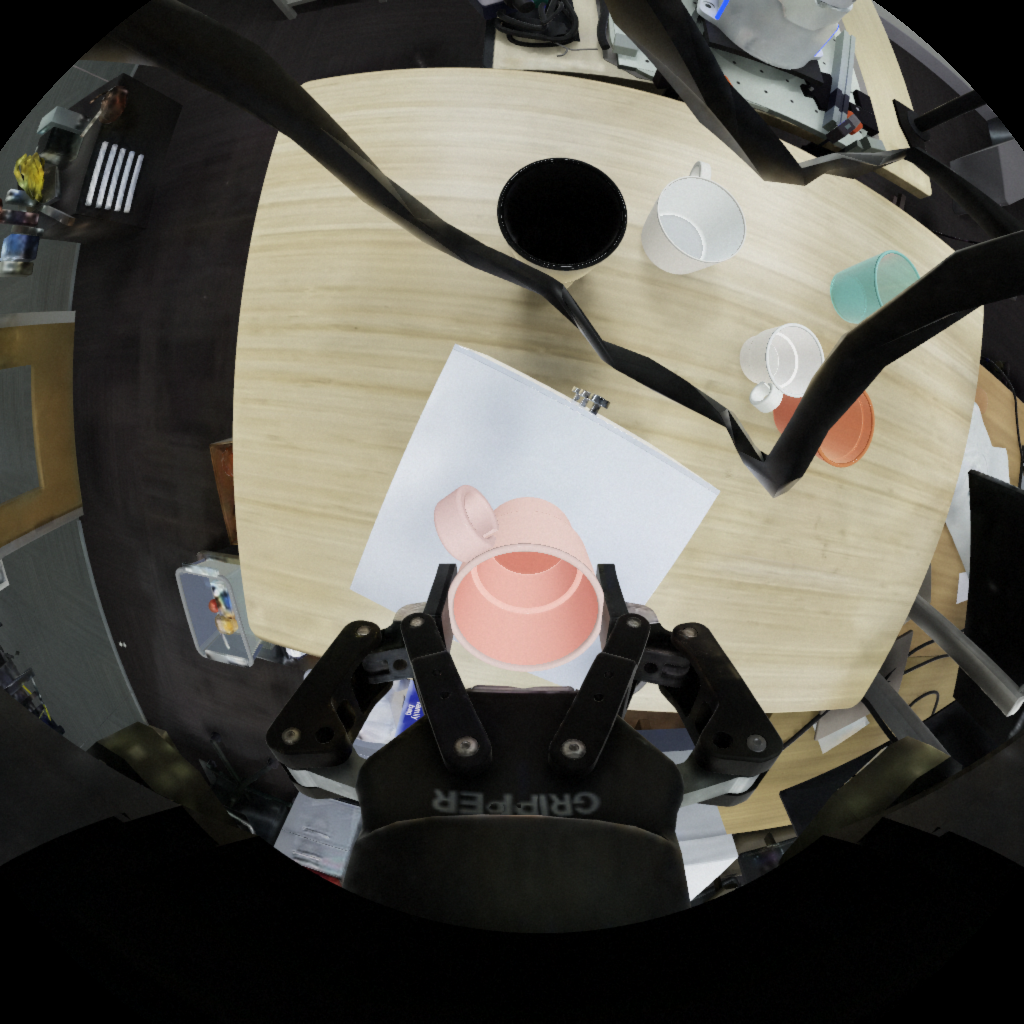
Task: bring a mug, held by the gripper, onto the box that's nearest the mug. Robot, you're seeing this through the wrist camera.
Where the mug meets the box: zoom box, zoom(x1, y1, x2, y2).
zoom(200, 230, 800, 830)
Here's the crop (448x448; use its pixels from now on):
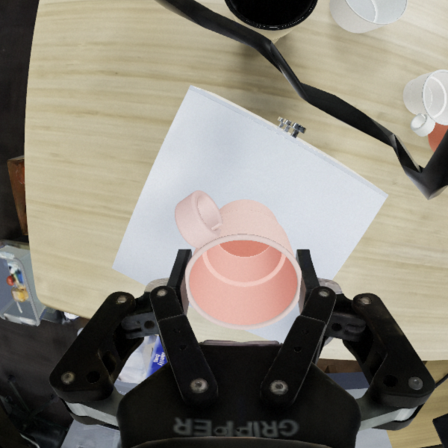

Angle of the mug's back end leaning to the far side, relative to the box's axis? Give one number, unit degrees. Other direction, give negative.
5

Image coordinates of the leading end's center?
(244, 229)

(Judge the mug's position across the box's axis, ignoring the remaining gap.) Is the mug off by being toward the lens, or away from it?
Toward the lens, 10.9 mm.

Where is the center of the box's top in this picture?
(243, 235)

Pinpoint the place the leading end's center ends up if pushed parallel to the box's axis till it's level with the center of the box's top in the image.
(245, 221)

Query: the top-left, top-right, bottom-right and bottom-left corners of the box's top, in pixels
(190, 84), (389, 195), (282, 345), (111, 268)

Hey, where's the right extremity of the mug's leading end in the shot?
(278, 230)

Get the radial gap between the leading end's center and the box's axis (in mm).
10.9
